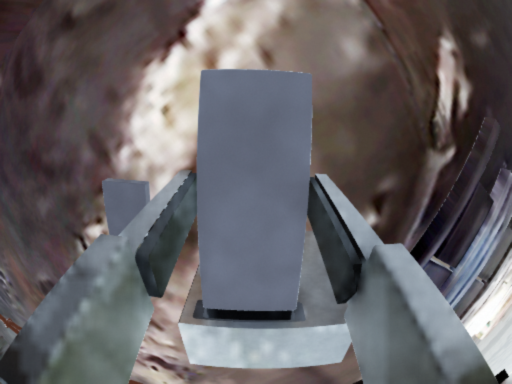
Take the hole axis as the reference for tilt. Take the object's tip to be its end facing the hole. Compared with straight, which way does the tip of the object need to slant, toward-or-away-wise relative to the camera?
Away from the camera

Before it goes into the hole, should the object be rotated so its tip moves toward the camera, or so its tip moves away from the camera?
It should be rotated so its tip moves away from the camera.

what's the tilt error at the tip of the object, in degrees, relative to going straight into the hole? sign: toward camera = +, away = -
+8°
